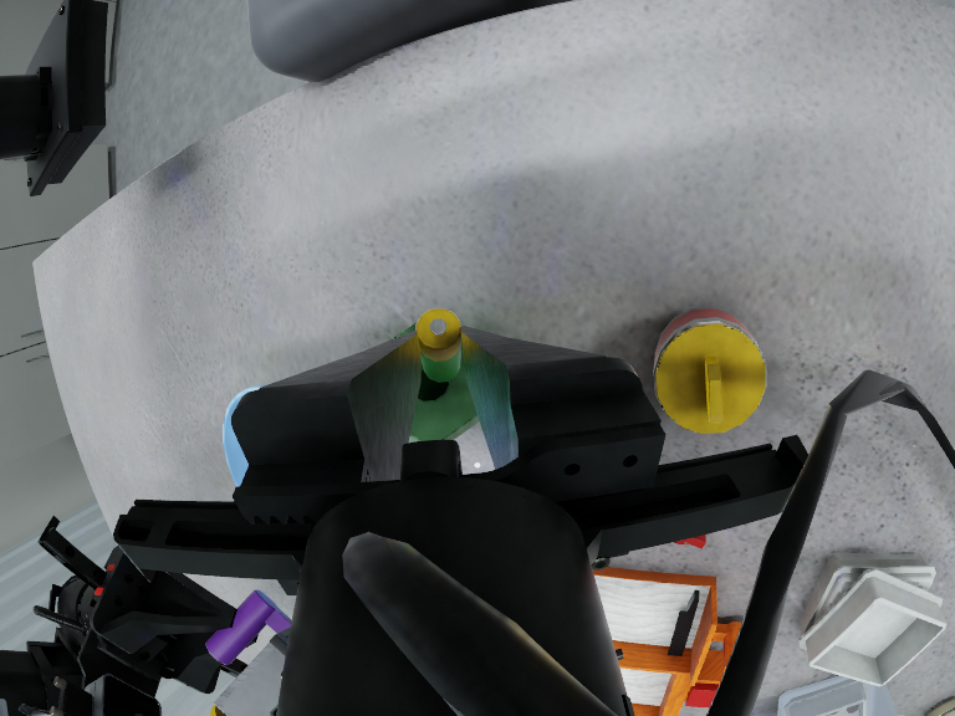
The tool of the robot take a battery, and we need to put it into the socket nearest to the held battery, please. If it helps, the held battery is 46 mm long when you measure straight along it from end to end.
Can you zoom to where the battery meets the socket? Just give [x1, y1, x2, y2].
[370, 310, 500, 440]
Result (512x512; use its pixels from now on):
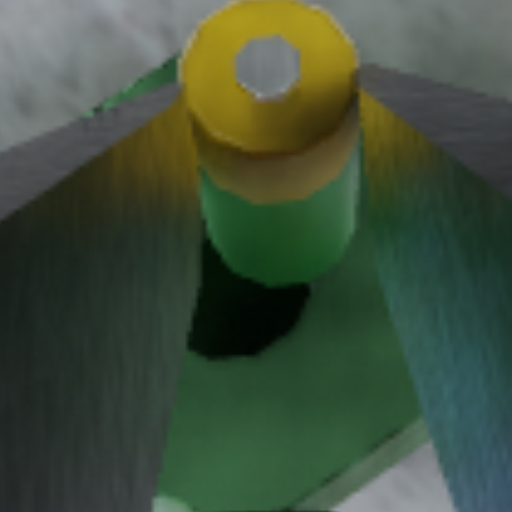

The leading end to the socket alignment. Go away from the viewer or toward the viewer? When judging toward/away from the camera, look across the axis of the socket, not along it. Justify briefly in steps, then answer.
Leading end at [281, 218], socket at [225, 275]
Gap along the axis ≈ 2.1 mm
Pushed straight in, it lands at [281, 224]
Its miss has a component of 43.8 px away from the viewer
Scale that way ≈ 8.36 px/mm
Offset = 43.8 / 8.36 = 5.2 mm
Answer: toward
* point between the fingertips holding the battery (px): [274, 104]
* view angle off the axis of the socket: 15 deg
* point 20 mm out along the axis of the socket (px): [215, 225]
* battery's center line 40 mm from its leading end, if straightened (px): [271, 94]
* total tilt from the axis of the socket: 1 deg
